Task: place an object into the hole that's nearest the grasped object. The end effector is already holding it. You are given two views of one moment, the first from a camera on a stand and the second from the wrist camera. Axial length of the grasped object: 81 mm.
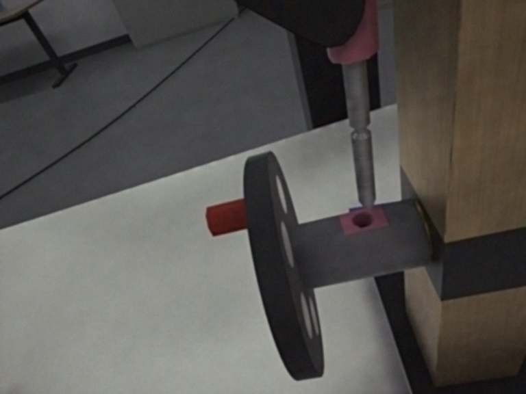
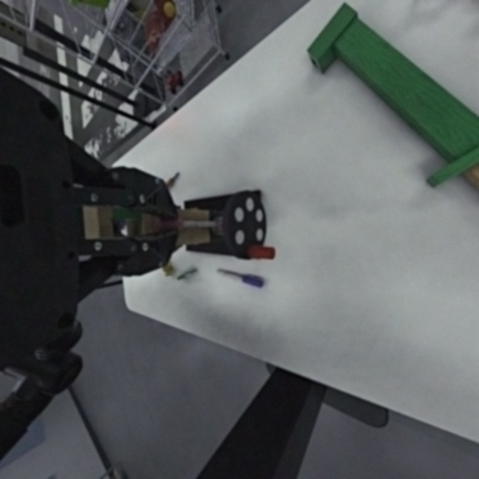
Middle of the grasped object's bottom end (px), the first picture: (367, 205)
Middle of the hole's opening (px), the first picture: (362, 219)
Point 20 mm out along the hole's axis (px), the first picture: (357, 179)
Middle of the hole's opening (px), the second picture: (222, 226)
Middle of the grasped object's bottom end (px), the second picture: (216, 224)
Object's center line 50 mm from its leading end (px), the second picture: (184, 224)
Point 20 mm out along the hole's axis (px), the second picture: (211, 226)
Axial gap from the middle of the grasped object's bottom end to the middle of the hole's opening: 9.4 mm
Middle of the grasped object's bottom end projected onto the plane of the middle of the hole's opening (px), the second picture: (221, 223)
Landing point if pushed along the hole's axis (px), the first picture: (370, 224)
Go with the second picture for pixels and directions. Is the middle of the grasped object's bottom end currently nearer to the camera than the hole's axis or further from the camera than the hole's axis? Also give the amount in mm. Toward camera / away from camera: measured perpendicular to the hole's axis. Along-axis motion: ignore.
Further, 2.0 mm
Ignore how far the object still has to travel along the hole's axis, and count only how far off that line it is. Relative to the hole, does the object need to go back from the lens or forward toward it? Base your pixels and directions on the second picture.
Forward toward the lens, 2.0 mm.
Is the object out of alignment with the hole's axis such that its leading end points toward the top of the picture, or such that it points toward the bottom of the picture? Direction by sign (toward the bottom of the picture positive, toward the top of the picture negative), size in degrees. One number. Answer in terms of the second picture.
1
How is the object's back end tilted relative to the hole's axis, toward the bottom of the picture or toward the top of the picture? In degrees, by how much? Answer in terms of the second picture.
Up, 1°
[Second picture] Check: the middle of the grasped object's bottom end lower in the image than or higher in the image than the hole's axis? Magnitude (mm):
Higher, 3.0 mm
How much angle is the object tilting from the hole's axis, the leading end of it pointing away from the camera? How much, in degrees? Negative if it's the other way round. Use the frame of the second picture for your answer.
-1
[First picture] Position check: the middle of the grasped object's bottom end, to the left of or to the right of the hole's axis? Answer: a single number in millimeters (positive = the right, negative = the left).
2.4
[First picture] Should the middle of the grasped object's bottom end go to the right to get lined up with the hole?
No
